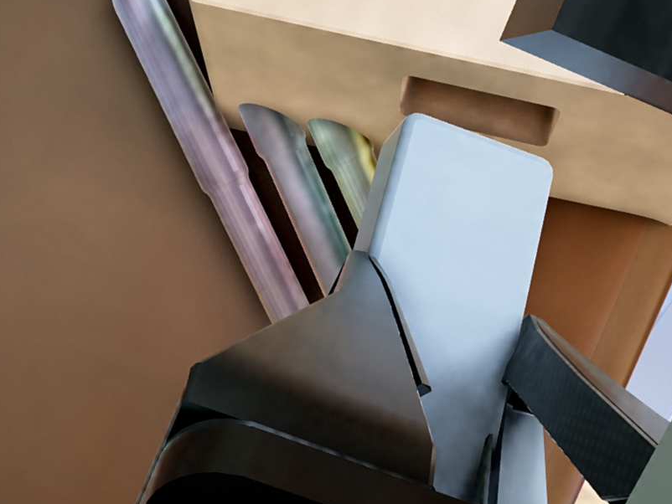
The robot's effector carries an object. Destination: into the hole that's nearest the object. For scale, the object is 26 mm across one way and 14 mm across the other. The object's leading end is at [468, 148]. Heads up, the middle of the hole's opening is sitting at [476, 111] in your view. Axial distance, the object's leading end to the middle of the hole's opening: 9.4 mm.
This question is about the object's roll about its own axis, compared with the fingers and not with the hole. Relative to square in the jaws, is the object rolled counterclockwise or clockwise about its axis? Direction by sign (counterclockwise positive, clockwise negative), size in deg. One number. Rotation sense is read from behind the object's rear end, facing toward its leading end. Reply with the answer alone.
0
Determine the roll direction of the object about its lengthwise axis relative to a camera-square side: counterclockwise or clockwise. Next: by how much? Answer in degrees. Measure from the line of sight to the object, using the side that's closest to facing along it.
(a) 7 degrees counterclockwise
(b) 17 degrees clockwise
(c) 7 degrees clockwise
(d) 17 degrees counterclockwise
b
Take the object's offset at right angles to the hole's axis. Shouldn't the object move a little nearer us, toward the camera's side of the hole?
No
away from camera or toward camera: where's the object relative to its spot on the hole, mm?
toward camera, 5 mm
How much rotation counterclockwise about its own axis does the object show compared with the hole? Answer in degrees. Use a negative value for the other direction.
-16
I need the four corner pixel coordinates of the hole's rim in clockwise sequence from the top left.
[402, 73], [562, 109], [545, 147], [398, 114]
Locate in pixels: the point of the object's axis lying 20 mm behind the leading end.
[441, 259]
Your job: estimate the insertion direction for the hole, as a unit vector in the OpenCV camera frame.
[0.27, -0.91, 0.32]
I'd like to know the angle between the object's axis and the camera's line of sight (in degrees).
64
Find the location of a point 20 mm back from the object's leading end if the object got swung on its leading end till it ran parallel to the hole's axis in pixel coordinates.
[440, 259]
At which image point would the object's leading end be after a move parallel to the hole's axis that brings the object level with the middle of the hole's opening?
[480, 99]
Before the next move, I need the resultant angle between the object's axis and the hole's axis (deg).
0
